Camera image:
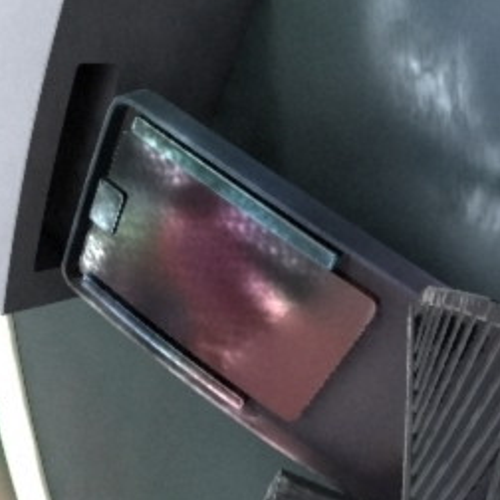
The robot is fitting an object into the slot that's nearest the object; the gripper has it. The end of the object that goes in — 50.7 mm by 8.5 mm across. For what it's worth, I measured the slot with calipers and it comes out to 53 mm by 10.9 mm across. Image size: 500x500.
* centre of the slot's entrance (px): [72, 175]
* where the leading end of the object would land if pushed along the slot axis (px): [78, 169]
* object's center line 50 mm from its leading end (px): [287, 332]
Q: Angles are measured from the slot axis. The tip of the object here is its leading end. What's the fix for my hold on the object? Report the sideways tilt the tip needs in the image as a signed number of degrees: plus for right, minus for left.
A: 8°
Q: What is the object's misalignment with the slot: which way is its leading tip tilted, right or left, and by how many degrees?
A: Left, 8 degrees
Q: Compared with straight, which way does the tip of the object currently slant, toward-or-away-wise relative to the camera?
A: Toward the camera
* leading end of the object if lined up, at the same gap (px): [87, 193]
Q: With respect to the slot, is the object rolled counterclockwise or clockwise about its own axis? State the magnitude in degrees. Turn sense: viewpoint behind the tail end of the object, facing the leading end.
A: counterclockwise, 2°
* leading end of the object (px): [93, 186]
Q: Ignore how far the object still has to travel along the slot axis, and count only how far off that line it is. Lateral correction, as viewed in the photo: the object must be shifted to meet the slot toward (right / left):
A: Left
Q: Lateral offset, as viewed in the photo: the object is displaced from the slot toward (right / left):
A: Right
